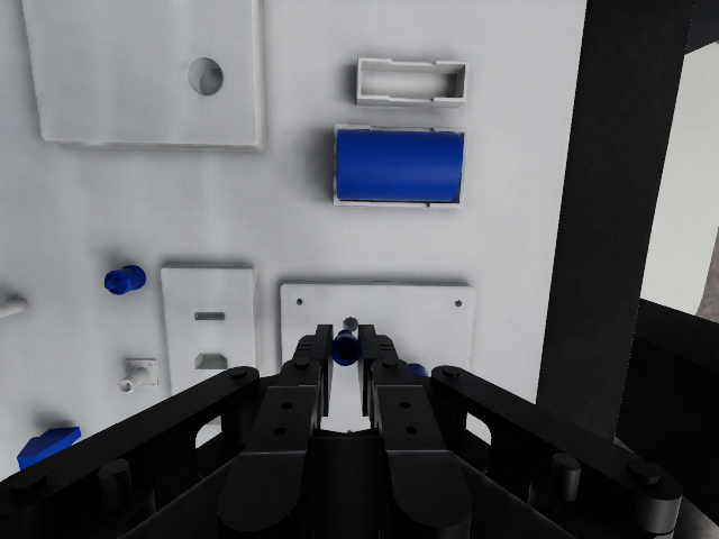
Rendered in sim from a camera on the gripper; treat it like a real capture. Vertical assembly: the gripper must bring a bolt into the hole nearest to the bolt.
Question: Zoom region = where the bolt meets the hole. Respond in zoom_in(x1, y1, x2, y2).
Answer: zoom_in(280, 280, 400, 400)
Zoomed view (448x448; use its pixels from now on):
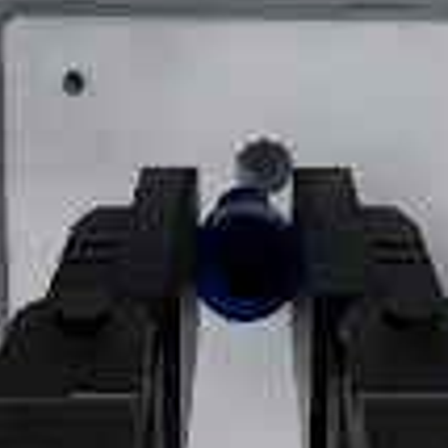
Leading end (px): [243, 215]
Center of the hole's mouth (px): [263, 168]
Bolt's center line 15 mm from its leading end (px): [244, 241]
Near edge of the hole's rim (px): [263, 140]
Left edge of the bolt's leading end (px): [212, 215]
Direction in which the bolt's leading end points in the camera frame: [-0.05, -0.02, 1.00]
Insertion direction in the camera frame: [-0.03, -0.19, 0.98]
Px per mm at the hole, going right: 6.5
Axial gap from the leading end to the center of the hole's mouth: 22.9 mm
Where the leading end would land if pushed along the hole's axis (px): [245, 158]
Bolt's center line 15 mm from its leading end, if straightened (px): [241, 261]

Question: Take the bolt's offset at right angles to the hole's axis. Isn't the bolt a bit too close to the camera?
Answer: Yes

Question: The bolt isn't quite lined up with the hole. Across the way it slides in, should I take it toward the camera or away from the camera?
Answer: away

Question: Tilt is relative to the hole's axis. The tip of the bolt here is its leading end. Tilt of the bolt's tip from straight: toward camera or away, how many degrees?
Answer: Away, 10°
